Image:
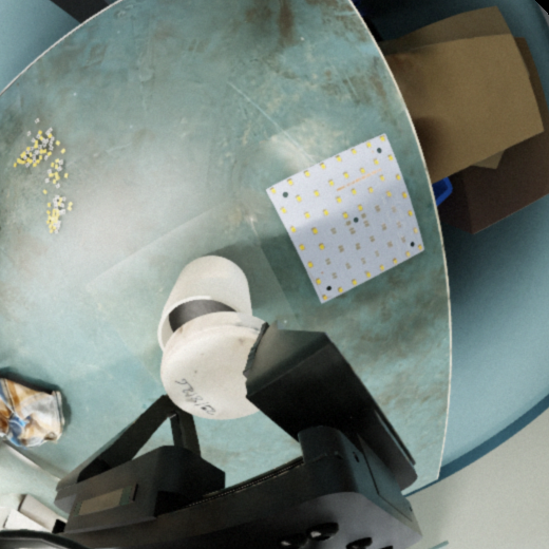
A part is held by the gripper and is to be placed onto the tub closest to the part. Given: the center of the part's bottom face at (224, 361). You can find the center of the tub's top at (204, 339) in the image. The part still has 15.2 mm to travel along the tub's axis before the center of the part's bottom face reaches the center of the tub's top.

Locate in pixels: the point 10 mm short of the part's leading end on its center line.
(225, 375)

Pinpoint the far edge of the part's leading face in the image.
(218, 400)

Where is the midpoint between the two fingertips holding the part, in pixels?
(224, 367)

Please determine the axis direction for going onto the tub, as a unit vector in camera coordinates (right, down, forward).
[0.02, -0.43, 0.90]

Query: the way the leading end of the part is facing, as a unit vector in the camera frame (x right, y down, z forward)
[-0.08, -0.51, 0.85]

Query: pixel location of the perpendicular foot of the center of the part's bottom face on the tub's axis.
(202, 355)

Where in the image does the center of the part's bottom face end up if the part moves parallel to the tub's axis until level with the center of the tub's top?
(224, 344)

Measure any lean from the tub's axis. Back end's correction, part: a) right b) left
b

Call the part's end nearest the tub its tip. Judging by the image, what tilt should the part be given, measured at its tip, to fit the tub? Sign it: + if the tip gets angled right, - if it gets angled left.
6.1°

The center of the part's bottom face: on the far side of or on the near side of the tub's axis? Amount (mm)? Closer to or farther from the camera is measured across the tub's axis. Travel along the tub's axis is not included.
2.4 mm to the far side

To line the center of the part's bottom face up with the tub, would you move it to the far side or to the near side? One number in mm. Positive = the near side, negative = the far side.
+2.4

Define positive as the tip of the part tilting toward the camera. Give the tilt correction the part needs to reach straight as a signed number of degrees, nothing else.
-4.7

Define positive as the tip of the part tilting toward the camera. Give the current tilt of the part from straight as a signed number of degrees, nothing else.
4.7

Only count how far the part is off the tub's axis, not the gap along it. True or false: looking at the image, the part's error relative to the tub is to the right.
True

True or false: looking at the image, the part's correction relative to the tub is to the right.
False

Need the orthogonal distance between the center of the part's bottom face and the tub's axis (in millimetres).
11.5
